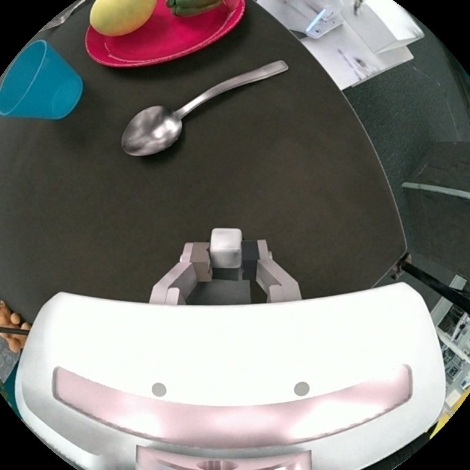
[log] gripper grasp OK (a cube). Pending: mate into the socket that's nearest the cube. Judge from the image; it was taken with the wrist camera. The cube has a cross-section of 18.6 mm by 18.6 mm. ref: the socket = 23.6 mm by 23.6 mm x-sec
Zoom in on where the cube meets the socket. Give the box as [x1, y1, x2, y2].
[160, 200, 260, 300]
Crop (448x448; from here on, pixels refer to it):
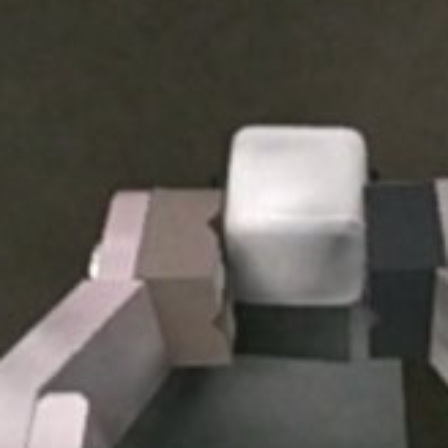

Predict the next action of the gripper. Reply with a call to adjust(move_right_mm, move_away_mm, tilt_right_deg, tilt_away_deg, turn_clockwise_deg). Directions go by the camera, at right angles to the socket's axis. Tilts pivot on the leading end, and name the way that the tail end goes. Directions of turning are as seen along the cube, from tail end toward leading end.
adjust(0.2, 1.7, 8, -1, 0)

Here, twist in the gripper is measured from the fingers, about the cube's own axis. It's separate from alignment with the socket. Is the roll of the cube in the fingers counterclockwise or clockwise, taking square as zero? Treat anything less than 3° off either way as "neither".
neither
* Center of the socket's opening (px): (290, 294)
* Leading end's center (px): (297, 257)
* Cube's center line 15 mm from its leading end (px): (297, 188)
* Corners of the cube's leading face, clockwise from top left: (240, 210), (356, 212), (359, 309), (233, 307)
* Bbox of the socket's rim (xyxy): [211, 227, 365, 364]
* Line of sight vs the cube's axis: 38°
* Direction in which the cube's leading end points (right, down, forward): [-0.04, 0.71, 0.71]
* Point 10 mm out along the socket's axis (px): (299, 257)
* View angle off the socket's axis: 34°
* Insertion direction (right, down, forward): [-0.18, 0.67, 0.72]
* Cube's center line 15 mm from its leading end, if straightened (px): (313, 192)
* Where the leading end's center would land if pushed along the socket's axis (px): (286, 302)
